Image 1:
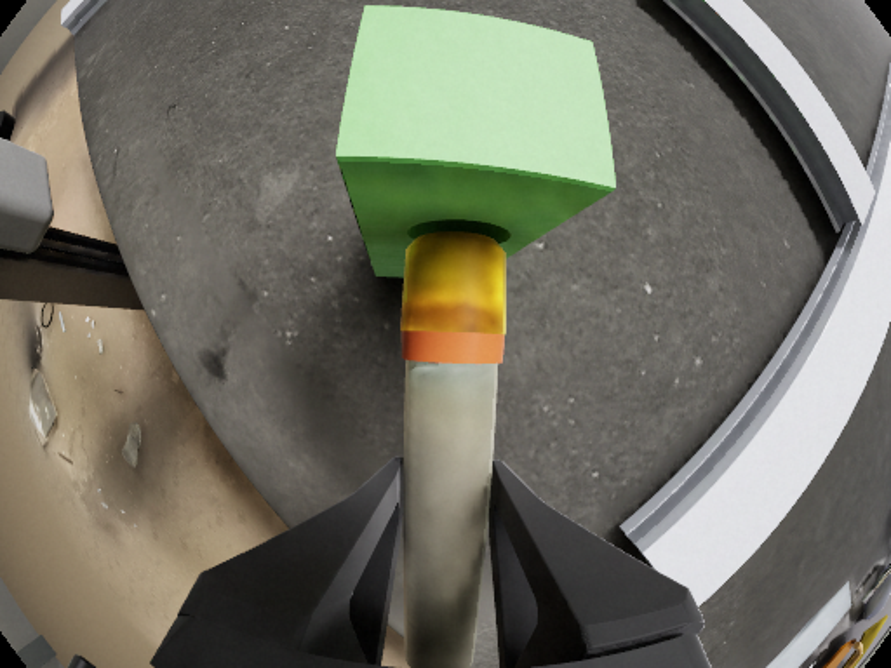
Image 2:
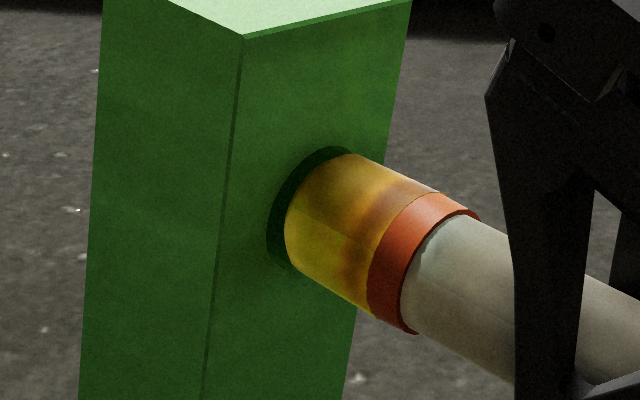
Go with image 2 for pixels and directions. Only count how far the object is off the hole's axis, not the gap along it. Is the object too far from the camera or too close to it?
Too close to the camera, by 1.9 mm.
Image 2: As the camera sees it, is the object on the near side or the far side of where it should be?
the near side
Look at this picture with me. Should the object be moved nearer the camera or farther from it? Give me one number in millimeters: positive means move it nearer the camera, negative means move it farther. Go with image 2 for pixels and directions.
-1.9 mm
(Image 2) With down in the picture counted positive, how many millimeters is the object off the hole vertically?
-0.9 mm
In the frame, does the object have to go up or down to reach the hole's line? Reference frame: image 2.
It has to go down in the frame.
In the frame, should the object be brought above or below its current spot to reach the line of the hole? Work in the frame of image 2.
Below
